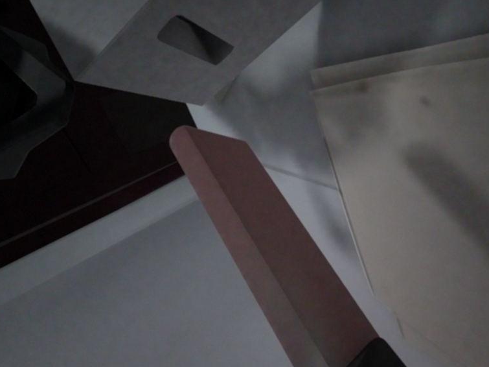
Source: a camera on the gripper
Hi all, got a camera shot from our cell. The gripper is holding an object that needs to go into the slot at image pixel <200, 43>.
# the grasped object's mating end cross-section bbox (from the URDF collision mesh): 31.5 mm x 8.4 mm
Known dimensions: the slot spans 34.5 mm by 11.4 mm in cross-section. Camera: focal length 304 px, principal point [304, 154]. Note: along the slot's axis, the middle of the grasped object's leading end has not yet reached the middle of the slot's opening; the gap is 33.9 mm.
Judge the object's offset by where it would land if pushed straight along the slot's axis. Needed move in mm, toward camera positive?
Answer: -5.8 mm
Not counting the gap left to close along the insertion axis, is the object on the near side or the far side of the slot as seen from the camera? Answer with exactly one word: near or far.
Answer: near
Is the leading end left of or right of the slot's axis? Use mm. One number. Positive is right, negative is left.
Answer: -14.5
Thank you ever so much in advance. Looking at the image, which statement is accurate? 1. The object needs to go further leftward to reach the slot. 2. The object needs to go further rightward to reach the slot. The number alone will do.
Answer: 2
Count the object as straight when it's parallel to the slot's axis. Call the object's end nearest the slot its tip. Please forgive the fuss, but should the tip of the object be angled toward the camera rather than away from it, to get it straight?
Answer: Yes
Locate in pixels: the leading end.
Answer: [207, 137]
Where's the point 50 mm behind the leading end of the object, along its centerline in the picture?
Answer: [298, 278]
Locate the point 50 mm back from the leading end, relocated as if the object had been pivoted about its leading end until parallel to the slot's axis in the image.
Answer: [294, 278]
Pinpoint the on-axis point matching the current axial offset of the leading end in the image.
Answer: [249, 120]
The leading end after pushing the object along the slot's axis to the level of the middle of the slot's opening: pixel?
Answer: [156, 54]
